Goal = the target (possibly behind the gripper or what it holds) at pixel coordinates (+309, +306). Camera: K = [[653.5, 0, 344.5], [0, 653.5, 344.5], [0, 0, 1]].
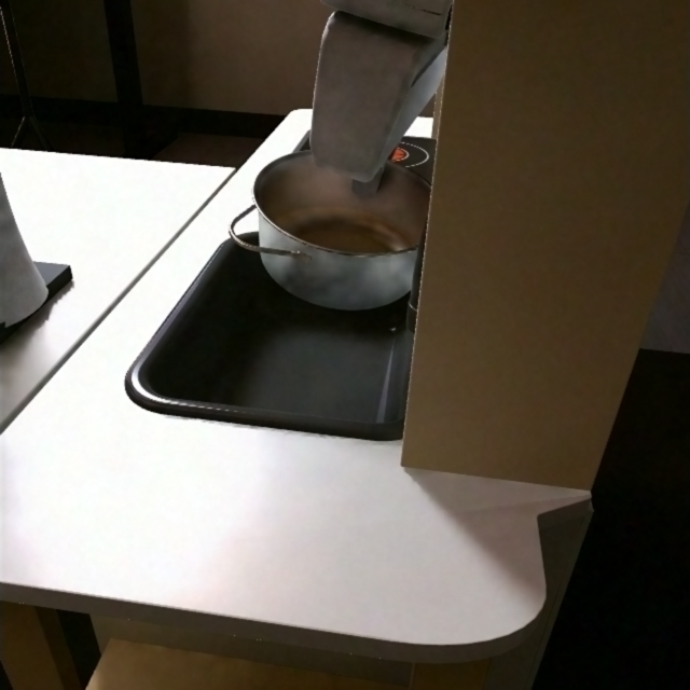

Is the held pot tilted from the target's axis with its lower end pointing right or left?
Left
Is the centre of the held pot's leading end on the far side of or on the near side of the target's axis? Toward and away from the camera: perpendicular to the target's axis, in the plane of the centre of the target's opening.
Far side
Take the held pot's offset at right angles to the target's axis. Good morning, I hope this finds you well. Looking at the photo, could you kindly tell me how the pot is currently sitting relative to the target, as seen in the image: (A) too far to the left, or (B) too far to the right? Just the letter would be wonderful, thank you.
B
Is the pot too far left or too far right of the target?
right
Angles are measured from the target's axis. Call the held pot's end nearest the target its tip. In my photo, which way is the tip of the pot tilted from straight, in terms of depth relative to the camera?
Away from the camera
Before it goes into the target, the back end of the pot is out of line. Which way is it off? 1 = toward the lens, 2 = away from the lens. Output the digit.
1
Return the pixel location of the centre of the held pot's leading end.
[339, 265]
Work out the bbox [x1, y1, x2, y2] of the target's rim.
[125, 230, 433, 428]
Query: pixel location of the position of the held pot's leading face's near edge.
[338, 310]
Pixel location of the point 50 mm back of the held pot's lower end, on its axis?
[350, 200]
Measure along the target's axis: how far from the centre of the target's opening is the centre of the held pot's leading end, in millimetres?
26.4 mm
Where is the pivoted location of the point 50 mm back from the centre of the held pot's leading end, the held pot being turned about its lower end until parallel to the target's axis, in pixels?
[342, 193]
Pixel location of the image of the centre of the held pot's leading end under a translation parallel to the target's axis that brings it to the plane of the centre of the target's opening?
[338, 299]
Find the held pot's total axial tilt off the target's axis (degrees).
12°
